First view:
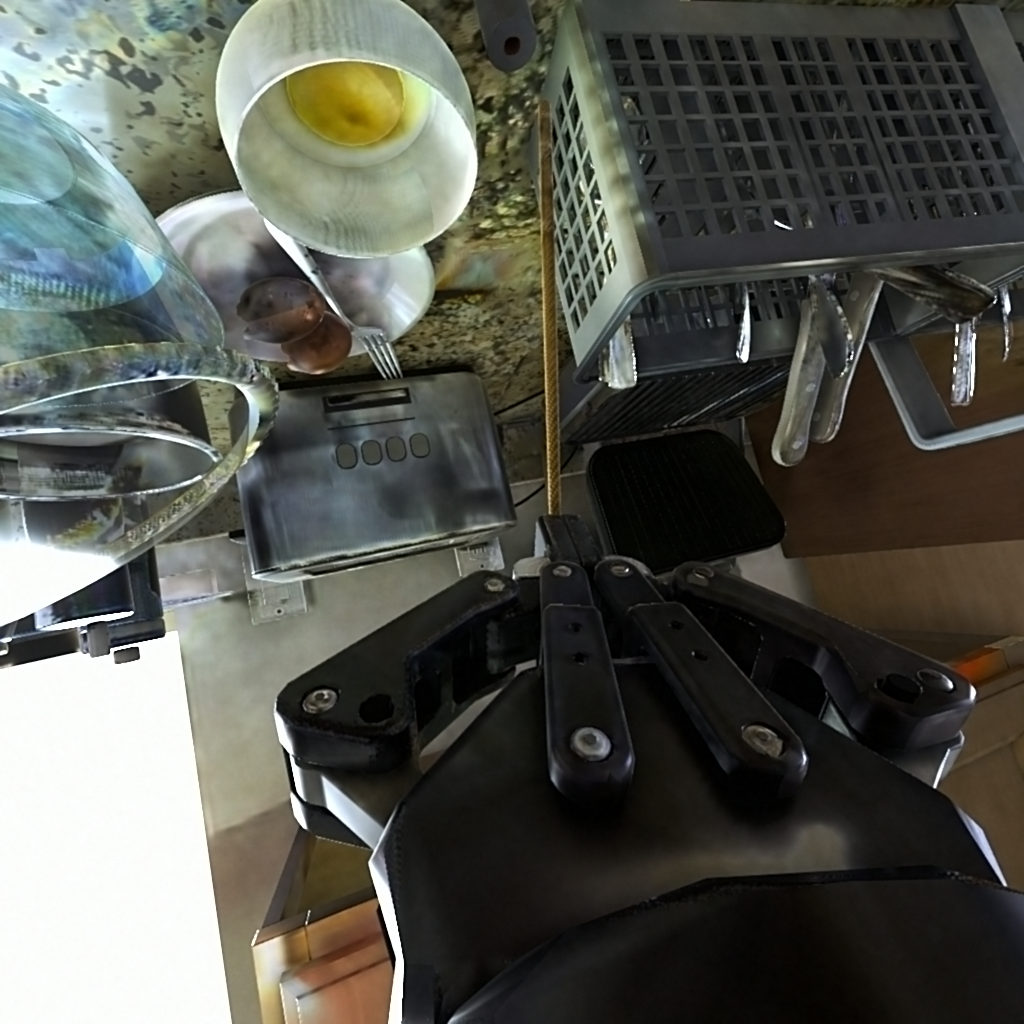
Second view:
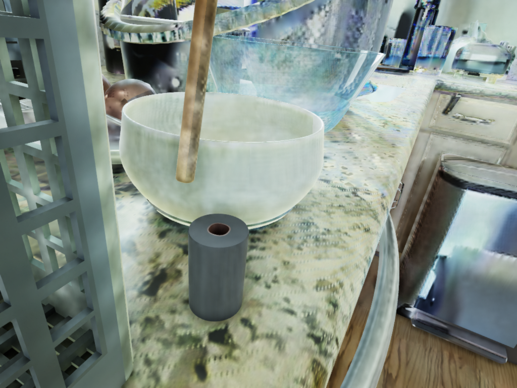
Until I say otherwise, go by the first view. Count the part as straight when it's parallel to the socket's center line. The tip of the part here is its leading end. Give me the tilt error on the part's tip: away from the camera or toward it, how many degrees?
Away from the camera, 5°
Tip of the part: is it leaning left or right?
Right.
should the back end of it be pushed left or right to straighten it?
right
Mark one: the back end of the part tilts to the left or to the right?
left
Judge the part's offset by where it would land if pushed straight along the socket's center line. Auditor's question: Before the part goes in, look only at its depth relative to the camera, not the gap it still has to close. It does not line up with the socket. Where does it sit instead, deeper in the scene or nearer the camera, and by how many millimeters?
Deeper in the scene, 10.3 mm
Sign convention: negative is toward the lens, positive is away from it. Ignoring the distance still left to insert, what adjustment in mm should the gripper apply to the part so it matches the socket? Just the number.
-10.3
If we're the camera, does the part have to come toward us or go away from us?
toward us
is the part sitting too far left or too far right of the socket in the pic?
too far right
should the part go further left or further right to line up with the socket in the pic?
further left
